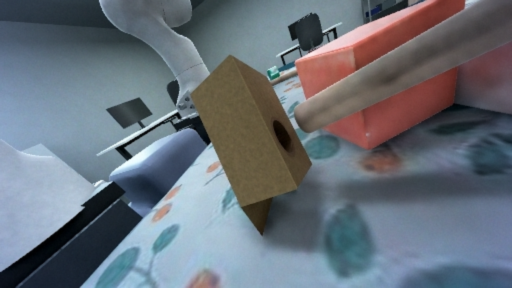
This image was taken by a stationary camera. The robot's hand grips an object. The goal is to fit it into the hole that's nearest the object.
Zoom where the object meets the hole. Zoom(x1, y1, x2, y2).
zoom(250, 10, 460, 220)
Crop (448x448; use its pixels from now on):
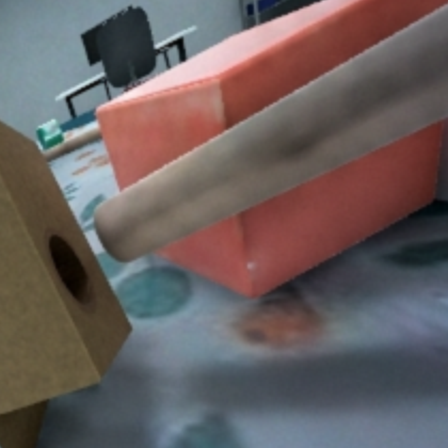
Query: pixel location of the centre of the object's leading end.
(100, 240)
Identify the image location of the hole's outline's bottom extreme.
(90, 304)
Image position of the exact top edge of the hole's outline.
(53, 234)
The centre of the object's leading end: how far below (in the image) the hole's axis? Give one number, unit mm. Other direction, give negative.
-3.0
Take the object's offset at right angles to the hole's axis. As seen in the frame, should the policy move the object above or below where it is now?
Below
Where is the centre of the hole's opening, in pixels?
(71, 269)
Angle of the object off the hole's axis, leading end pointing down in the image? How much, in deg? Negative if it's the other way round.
-1.5
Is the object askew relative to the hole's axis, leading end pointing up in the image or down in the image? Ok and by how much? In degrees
1.5 degrees up
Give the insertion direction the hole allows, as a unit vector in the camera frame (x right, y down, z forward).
[-0.77, 0.43, 0.47]
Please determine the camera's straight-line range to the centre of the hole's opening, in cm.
8.0 cm
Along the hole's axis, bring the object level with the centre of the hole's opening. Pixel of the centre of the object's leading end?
(78, 252)
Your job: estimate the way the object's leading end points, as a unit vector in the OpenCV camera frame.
[-0.78, 0.40, 0.48]
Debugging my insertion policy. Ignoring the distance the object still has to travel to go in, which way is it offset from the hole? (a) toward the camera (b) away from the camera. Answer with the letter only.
b
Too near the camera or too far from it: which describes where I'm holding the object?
Too far from it.
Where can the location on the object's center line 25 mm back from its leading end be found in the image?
(202, 188)
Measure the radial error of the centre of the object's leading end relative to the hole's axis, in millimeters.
12.3
